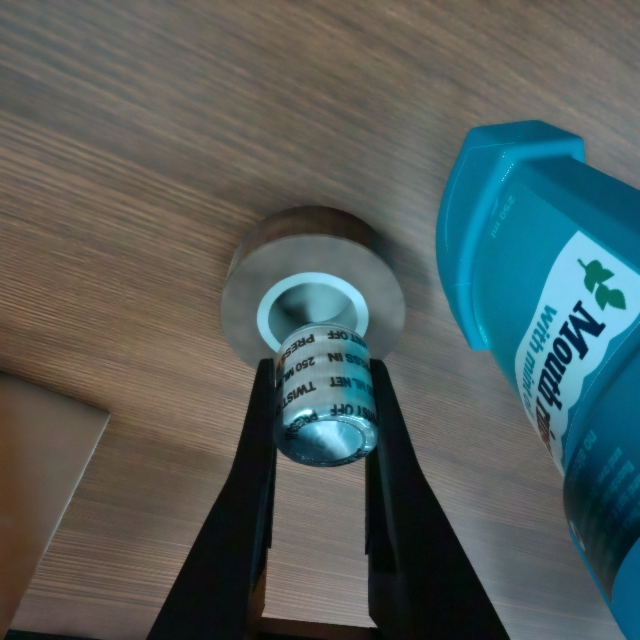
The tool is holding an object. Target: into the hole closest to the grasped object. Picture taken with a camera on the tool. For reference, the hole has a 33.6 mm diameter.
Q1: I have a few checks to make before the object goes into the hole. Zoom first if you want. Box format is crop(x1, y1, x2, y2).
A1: crop(150, 220, 440, 510)
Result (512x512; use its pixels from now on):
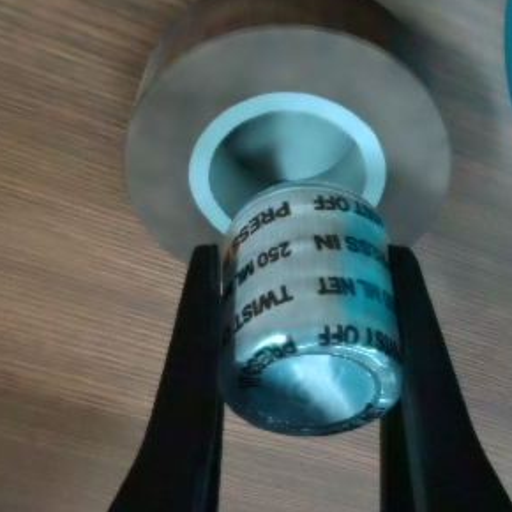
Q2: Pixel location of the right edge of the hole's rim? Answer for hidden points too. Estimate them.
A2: (367,176)
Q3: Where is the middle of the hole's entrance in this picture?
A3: (287,178)
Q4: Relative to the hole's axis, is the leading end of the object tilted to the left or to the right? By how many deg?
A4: 0.1 deg left
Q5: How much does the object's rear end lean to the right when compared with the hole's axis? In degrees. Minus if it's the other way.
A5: 0.1
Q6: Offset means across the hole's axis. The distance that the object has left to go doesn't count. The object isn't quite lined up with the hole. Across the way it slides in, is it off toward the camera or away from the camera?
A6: away
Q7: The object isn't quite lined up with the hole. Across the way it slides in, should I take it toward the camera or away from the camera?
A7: toward
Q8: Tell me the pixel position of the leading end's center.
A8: (305,234)
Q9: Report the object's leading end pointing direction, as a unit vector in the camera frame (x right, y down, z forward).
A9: [-0.02, -0.65, 0.76]
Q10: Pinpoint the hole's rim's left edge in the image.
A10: (208,180)
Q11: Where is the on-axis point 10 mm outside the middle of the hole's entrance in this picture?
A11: (287,207)
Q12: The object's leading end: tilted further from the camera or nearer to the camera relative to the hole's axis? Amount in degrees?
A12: 4.7 deg nearer
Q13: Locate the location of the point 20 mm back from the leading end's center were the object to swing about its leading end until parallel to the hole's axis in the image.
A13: (308,306)
